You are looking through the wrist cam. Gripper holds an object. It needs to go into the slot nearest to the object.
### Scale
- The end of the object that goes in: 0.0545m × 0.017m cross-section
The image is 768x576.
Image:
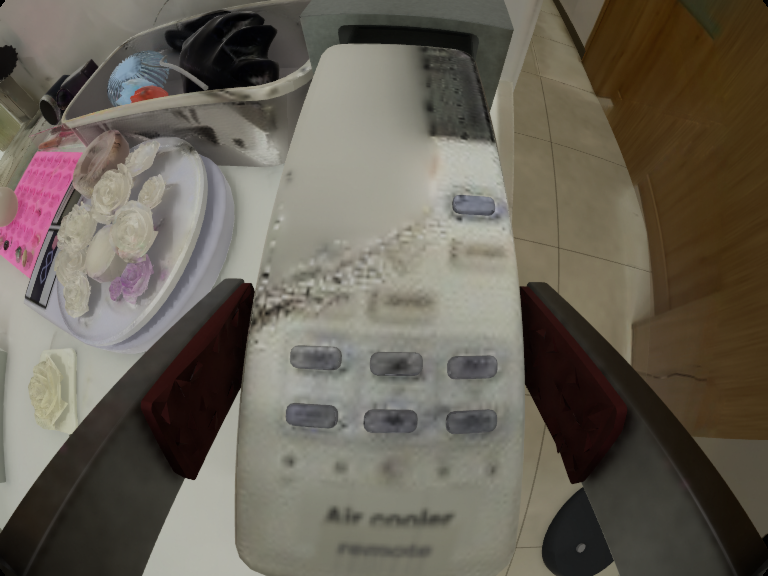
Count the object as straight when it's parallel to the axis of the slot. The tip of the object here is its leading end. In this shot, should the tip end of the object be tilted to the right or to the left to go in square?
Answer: It should be tilted to the right.
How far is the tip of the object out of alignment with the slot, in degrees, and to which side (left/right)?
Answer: 5 degrees, left
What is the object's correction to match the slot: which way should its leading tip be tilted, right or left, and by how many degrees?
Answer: Right, 5 degrees
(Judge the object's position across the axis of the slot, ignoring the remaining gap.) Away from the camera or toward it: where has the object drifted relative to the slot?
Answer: Toward it
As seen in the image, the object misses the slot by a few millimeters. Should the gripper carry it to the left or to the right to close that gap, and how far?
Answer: To the right, 2.2 mm
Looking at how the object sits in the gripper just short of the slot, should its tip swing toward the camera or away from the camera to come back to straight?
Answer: Its tip should swing 3° toward the camera.
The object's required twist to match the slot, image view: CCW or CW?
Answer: CCW
